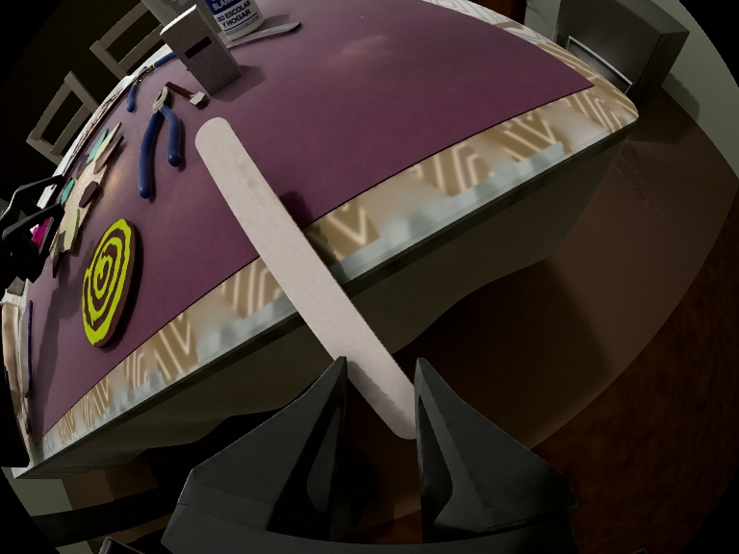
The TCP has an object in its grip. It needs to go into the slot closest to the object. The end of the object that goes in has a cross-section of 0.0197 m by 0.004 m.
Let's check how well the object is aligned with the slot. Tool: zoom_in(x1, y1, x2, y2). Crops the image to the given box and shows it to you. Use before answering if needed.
zoom_in(90, 0, 360, 270)
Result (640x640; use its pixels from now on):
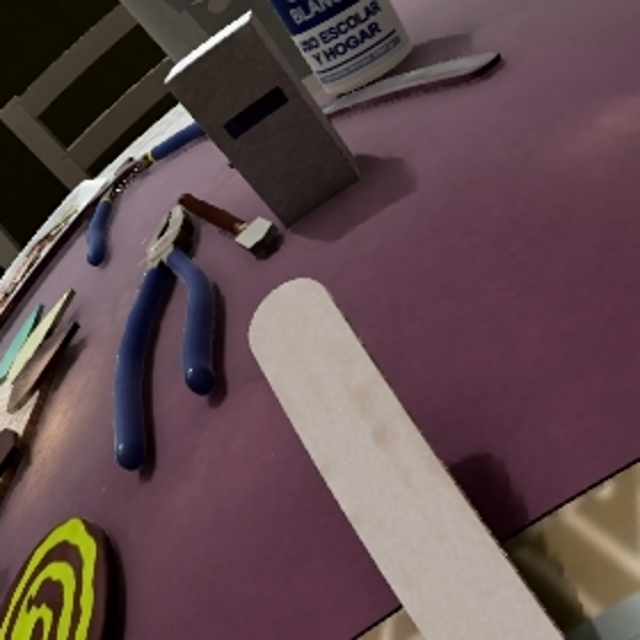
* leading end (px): [275, 295]
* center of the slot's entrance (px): [255, 112]
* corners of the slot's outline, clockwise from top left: [224, 124], [276, 87], [287, 101], [235, 138]
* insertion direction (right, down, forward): [-0.43, -0.83, 0.34]
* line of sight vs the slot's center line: 15°
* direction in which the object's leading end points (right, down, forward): [-0.58, -0.81, -0.01]
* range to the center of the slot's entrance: 29.7 cm
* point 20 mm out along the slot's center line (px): [254, 126]
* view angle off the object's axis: 47°
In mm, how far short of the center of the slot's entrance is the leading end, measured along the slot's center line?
Hard to tell at this size: roughly 137 to 168 mm. A closer look would settle it.
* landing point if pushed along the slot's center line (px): [268, 112]
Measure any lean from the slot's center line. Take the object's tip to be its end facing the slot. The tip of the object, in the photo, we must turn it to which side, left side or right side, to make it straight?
right
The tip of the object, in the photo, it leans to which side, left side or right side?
left
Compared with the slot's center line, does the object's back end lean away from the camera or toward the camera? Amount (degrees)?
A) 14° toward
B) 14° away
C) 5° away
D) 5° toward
B
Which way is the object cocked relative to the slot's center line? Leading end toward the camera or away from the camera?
toward
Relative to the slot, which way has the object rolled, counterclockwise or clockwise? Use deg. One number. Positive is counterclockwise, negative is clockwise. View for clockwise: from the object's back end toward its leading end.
-1
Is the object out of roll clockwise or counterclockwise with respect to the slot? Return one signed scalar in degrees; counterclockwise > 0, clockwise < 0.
-1
